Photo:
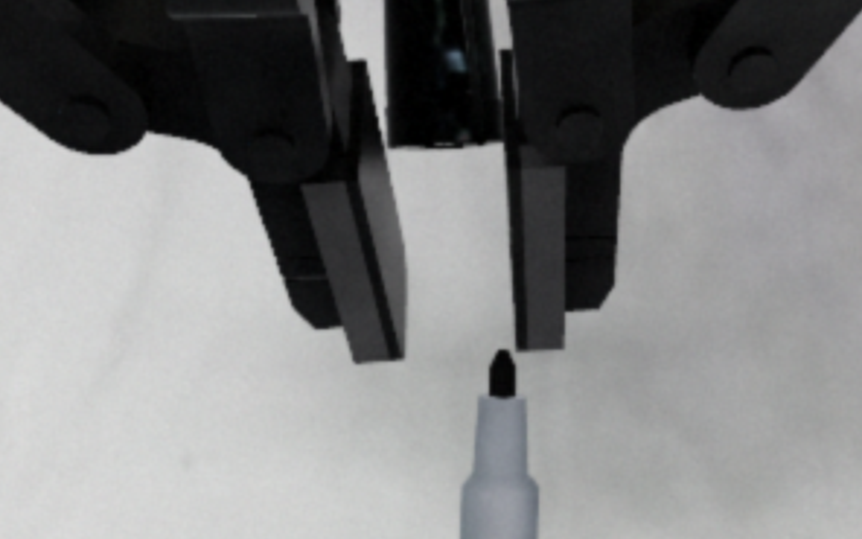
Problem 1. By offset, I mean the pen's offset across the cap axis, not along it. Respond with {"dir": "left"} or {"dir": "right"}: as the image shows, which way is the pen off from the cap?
{"dir": "right"}
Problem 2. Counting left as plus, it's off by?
-6 mm
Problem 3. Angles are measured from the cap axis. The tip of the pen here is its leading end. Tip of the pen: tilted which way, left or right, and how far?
5° to the right
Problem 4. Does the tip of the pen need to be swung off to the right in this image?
No.
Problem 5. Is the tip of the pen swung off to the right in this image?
Yes.
